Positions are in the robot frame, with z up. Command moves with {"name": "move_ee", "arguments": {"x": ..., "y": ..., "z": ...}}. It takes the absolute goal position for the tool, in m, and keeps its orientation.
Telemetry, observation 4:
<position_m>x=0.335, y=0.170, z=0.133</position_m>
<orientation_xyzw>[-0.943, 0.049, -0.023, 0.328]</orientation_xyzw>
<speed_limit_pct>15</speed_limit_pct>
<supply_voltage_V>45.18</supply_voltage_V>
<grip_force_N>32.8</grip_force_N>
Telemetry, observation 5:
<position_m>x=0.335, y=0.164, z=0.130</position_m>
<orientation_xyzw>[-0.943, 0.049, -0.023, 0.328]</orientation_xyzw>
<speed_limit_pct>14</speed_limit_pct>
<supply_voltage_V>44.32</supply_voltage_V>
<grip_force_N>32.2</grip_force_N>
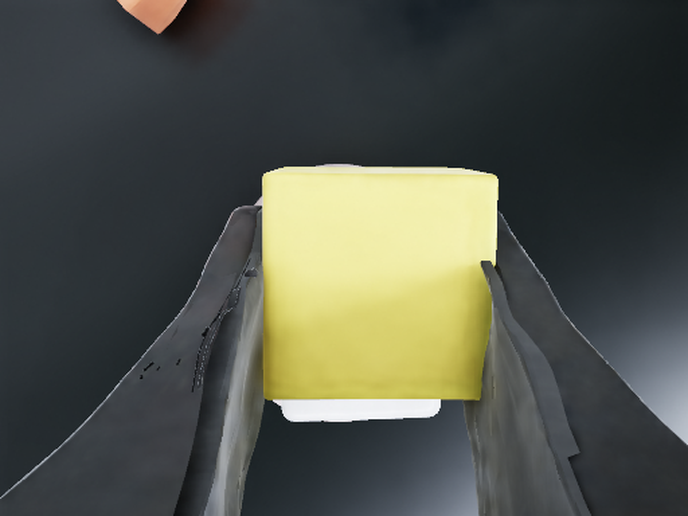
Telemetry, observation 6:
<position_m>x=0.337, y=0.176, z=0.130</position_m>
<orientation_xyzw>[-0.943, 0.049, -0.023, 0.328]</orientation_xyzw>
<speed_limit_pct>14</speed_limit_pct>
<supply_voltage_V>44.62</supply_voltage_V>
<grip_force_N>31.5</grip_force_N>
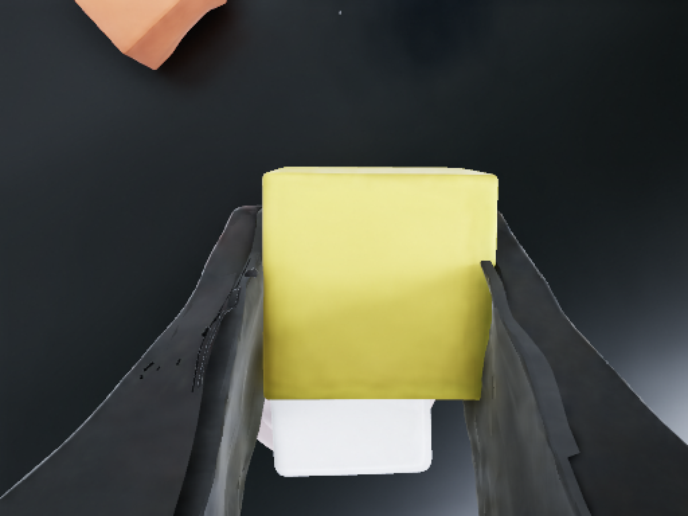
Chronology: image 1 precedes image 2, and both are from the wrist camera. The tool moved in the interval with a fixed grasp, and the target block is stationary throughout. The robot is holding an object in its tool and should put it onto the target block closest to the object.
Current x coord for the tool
0.337

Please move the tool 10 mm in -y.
{"name": "move_ee", "arguments": {"x": 0.337, "y": 0.166, "z": 0.130}}
